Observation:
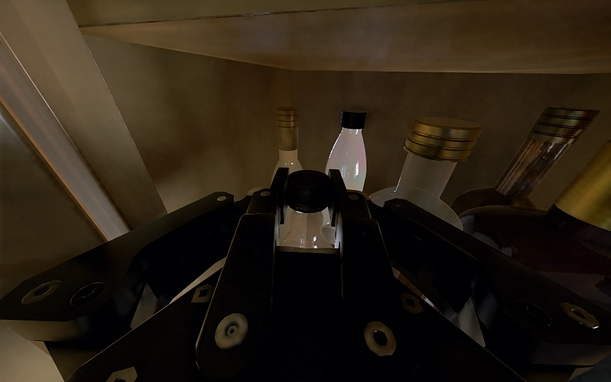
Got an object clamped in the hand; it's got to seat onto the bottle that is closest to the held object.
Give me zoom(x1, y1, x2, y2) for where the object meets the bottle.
zoom(270, 140, 370, 240)
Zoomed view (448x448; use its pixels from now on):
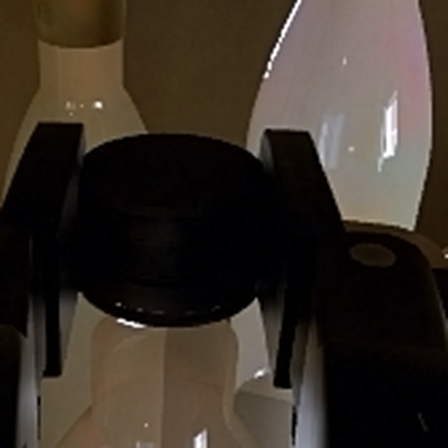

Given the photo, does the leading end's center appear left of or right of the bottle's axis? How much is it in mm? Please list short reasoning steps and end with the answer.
Leading end at (168, 275), bottle at (164, 342)
Gap along the axis ≈ 13.8 mm
Pushed straight on, it lands at (165, 342)
Its miss has a component of 1.0 px right
Scale that way ≈ 5.92 px/mm
Offset = 1.0 / 5.92 = 0.2 mm
=> right, 0.2 mm

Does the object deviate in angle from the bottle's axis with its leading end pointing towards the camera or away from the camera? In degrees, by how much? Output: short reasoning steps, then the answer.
If it were straight, the object would be seen about 55° from end-on
It's seen about 59° from end-on
Its tail end leans 59 - 55 = 4° away from the camera, so its leading end points towards the camera
=> towards, 4 degrees

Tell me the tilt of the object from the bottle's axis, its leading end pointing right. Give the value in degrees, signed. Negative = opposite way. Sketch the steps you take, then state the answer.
Leading end at (168, 275)
10 mm back along its center line: (170, 219)
If it were straight, that would be at (170, 221)
The difference has a component of 0.1 px right
At about 6.5 px/mm, that's 0.1 / 6.5 = 0.0 mm
Its tail end leans asin(0.0 / 10) = 0° that way
=> 0

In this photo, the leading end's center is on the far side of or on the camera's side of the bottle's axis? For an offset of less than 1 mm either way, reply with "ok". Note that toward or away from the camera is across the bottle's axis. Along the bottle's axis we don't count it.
ok

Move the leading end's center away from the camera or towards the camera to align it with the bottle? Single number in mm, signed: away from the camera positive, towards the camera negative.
0.0
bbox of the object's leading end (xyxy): [74, 231, 261, 328]
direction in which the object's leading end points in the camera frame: [-0.03, 0.88, 0.47]
